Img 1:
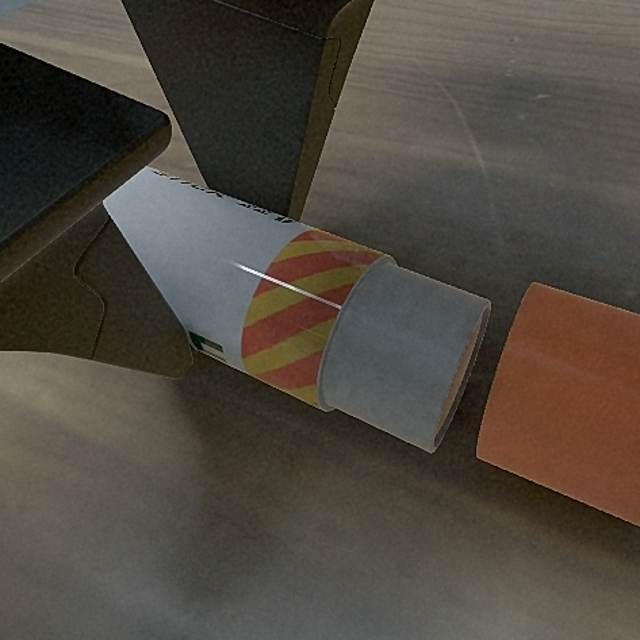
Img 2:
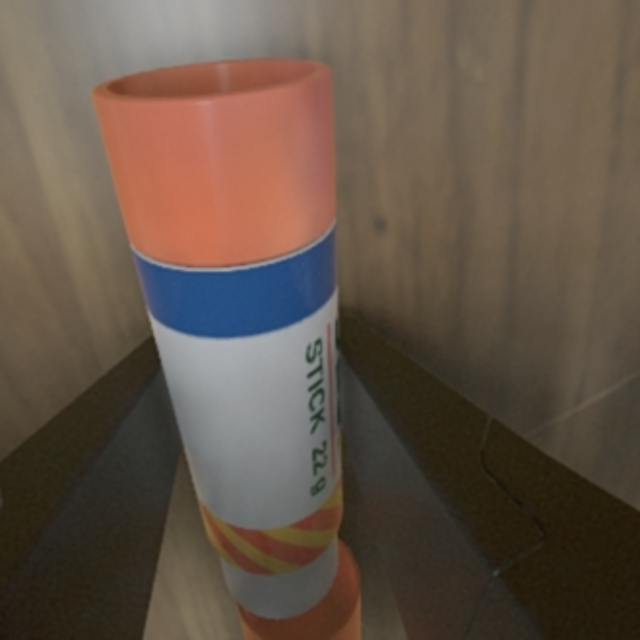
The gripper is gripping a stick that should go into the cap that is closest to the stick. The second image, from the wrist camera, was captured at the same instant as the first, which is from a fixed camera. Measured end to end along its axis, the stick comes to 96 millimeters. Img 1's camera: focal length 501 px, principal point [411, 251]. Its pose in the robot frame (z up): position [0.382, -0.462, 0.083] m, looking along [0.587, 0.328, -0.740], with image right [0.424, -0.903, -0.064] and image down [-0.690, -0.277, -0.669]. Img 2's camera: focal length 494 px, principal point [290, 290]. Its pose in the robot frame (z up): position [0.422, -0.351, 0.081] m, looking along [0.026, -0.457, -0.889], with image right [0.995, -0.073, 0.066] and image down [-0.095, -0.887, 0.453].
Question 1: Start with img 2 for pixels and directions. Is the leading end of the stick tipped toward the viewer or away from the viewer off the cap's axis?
Away

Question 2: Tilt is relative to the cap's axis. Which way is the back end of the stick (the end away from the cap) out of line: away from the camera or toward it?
Toward it

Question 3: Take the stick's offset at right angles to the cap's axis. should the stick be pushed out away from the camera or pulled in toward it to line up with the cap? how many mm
pulled in toward the camera, 1.6 mm

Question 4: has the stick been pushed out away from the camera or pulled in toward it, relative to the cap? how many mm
pushed out away from the camera, 1.6 mm

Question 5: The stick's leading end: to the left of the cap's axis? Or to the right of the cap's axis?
Left

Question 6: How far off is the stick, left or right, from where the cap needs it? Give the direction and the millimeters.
3.0 mm left
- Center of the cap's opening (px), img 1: [507, 367]
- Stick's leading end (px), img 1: [463, 375]
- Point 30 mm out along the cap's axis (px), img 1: [338, 306]
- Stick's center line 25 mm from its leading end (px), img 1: [324, 316]
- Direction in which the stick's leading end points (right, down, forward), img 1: [0.91, 0.33, -0.27]
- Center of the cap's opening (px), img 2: [297, 579]
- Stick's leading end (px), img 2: [280, 557]
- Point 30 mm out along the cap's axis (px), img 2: [286, 480]
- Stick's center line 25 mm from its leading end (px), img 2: [270, 481]
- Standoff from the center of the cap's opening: 5.9 mm
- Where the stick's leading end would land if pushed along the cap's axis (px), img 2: [282, 574]
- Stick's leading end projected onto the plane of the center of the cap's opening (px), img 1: [500, 389]
